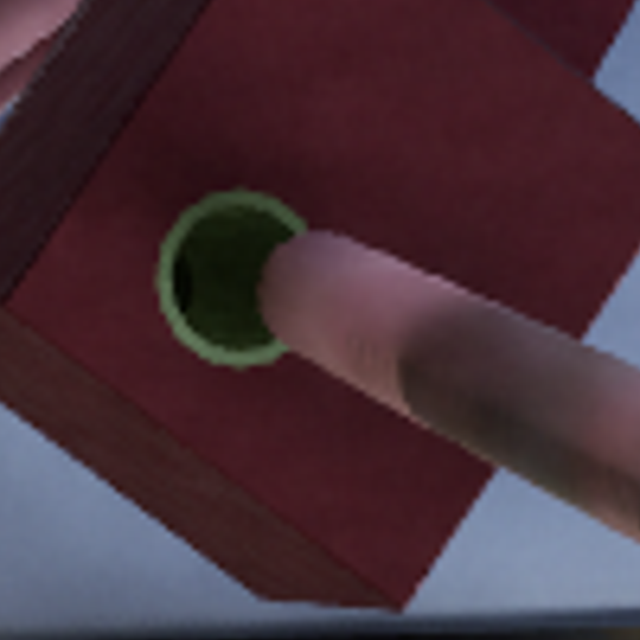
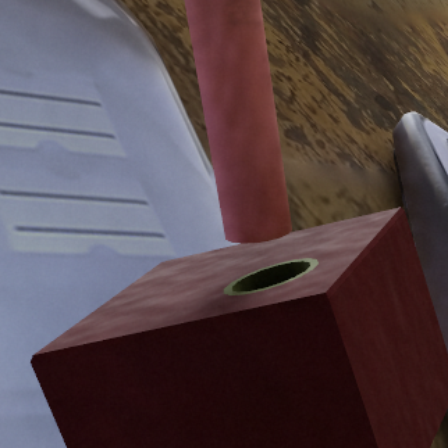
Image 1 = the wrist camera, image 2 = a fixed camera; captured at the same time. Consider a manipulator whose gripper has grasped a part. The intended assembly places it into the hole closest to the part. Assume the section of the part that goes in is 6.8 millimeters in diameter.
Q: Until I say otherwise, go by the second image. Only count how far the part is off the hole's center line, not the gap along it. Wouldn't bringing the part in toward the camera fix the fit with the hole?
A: Yes

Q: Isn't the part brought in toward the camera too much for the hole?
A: No

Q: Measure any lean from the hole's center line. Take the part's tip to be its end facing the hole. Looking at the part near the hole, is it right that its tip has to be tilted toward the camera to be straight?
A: Yes

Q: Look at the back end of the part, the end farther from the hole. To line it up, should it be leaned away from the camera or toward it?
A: Away
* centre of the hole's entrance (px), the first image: [240, 278]
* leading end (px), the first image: [311, 289]
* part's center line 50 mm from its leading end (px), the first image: [576, 421]
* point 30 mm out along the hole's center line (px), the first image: [452, 262]
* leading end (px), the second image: [260, 242]
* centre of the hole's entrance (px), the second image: [271, 276]
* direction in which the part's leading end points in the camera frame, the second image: [0.07, 0.93, 0.36]
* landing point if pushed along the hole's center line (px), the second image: [269, 269]
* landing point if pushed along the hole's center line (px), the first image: [292, 291]

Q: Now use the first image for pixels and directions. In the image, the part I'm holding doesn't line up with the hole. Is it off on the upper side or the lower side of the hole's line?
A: lower
